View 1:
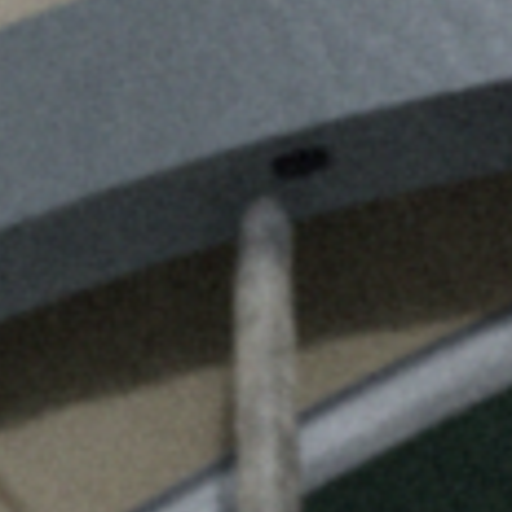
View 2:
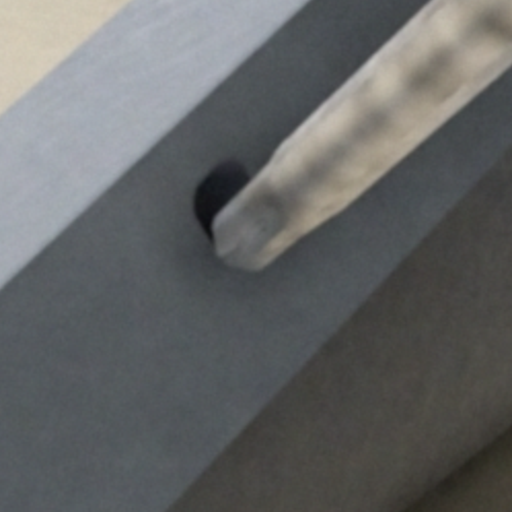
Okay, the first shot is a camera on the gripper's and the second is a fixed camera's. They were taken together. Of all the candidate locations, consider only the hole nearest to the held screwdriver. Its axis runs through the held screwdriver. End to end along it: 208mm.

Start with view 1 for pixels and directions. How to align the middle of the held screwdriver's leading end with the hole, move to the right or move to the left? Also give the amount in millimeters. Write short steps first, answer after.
Leading end at (266, 198), hole at (302, 163)
Gap along the axis ≈ 2.7 mm
Pushed straight in, it lands at (259, 180)
Its miss has a component of 46.4 px to the left
Scale that way ≈ 9.54 px/mm
Offset = 46.4 / 9.54 = 4.9 mm
Final answer: 4.9 mm right
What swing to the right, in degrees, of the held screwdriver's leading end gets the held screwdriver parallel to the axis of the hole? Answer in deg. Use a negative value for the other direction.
-10
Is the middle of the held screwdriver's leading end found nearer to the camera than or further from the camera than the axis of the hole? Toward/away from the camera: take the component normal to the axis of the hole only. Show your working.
View 1: leading end at (266, 198), hole at (302, 163)
View 2: leading end at (225, 255), hole at (229, 207)
Let g be the gap along the axis, d the offset away from view 1's camera, and s the offset to the right in view 1
s ≈ -4.9 mm
In view 1 it looks 3.0 mm out along the axis: 0.84 g + 0.54 d + 0.01 s = 3.0
In view 2 it looks 3.2 mm across the axis (down is positive): 0.91 d - 0.41 s = 3.2
Solving: g = 2.8 mm, d = 1.3 mm
Final answer: Further
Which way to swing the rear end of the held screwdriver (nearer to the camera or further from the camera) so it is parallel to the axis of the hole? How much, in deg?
22° further
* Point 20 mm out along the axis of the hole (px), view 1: (357, 300)
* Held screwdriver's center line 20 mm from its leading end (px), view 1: (269, 305)
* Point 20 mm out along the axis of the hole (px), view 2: (444, 165)
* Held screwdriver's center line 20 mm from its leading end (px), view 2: (341, 150)
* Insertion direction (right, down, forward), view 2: [-0.57, 0.07, 0.82]
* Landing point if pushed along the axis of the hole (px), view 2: (198, 260)
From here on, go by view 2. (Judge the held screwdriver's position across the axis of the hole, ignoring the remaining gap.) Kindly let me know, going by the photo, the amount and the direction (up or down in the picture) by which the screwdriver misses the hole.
Down, 3.3 mm
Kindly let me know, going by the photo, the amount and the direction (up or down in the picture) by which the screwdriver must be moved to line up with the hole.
Up, 3.3 mm
